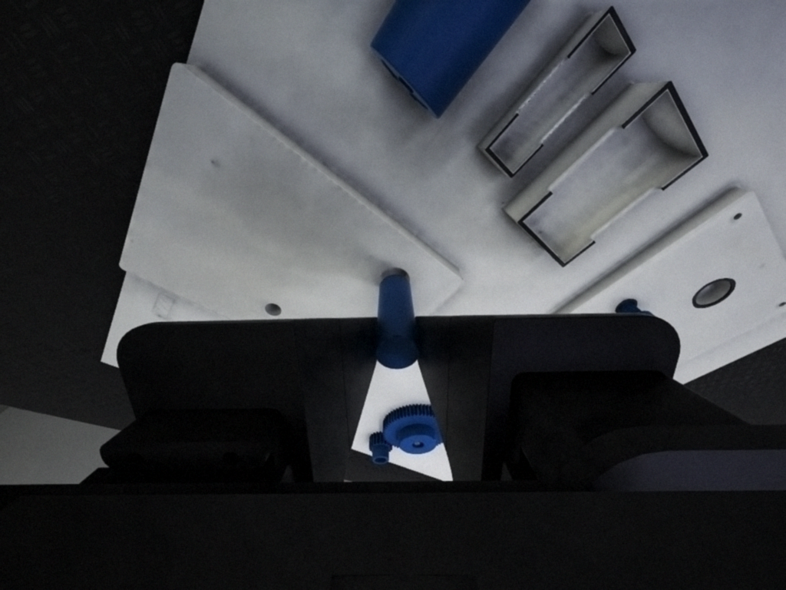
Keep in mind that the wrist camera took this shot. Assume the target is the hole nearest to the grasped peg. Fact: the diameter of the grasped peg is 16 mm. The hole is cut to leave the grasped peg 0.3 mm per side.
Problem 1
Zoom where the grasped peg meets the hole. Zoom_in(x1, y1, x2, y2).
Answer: zoom_in(290, 240, 460, 410)
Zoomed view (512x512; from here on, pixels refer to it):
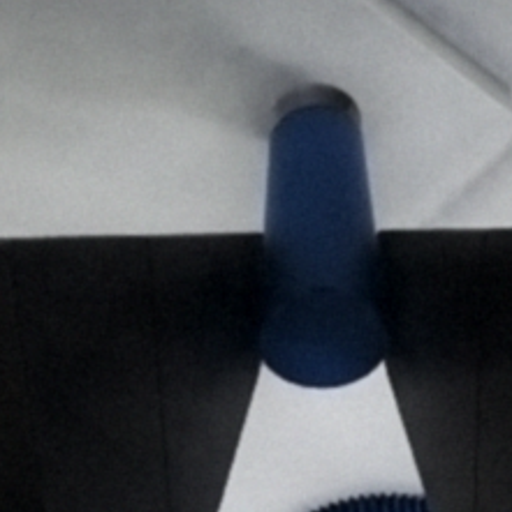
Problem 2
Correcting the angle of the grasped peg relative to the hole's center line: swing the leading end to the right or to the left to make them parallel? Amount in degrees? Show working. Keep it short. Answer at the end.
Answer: Leading end at (316, 146)
30 mm back along its center line: (319, 250)
If it were straight, that would be at (322, 265)
The difference has a component of 1.7 px to the left
At about 7.22 px/mm, that's 1.7 / 7.22 = 0.2 mm
Its back end leans asin(0.2 / 30) = 0° that way
=> 0°
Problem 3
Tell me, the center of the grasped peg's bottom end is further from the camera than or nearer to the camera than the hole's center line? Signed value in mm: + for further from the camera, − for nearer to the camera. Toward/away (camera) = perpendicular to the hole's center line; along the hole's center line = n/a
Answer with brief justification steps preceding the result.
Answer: Leading end at (316, 146), hole at (314, 124)
Gap along the axis ≈ 10.5 mm
Pushed straight in, it lands at (314, 113)
Its miss has a component of 10.8 px nearer to the camera
Scale that way ≈ 4.69 px/mm
Offset = 10.8 / 4.69 = 2.3 mm
=> -2.3
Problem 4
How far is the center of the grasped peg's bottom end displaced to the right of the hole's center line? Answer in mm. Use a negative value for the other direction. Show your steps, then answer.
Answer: Leading end at (316, 146), hole at (314, 124)
Gap along the axis ≈ 10.5 mm
Pushed straight in, it lands at (314, 113)
Its miss has a component of 0.8 px to the right
Scale that way ≈ 5.55 px/mm
Offset = 0.8 / 5.55 = 0.1 mm
=> 0.1
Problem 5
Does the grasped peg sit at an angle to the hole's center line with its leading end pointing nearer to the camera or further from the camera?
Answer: Further
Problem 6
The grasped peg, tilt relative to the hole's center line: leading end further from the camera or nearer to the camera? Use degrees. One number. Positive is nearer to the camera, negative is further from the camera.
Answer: -5
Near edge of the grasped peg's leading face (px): (314, 103)
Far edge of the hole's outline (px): (316, 162)
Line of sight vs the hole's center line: 32°
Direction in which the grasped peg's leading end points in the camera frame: [-0.01, -0.50, 0.87]
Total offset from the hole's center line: 2.3 mm
